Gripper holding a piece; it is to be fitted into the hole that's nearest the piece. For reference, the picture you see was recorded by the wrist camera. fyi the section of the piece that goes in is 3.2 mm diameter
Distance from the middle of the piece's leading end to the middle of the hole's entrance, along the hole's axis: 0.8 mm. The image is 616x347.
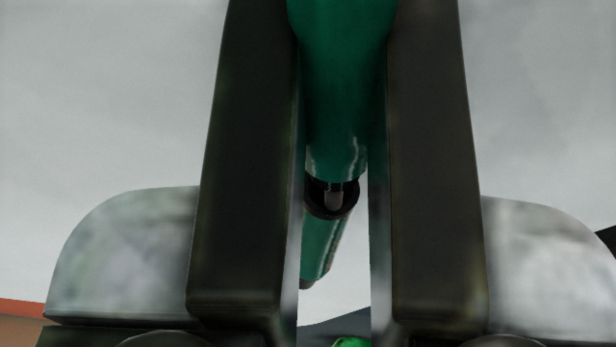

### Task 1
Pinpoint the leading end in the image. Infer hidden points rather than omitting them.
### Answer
(333, 202)
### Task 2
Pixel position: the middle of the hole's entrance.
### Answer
(330, 187)
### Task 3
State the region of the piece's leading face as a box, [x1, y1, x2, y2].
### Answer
[324, 194, 342, 210]
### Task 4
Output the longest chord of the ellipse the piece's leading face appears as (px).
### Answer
18 px
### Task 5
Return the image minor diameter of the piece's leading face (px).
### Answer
17 px
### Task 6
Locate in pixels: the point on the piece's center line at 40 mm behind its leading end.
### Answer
(338, 81)
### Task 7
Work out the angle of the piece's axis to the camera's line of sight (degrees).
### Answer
20 degrees
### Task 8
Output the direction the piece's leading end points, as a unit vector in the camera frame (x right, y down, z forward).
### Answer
[0.03, 0.39, 0.92]
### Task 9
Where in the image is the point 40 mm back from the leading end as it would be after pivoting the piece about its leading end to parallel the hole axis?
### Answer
(380, 58)
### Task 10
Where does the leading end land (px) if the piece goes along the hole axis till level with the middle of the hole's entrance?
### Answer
(332, 204)
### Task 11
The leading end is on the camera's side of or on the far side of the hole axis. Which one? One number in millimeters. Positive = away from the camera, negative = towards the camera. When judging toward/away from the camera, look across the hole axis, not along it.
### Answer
-3.1
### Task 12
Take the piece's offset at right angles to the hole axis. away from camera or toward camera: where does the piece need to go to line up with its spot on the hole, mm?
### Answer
away from camera, 3.1 mm
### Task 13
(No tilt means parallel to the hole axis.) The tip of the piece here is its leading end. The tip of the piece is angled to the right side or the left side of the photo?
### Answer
It is angled to the right side.
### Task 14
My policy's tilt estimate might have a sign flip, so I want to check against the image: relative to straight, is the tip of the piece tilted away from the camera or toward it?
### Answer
The tip is tilted away from the camera.
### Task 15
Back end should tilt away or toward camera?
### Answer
away
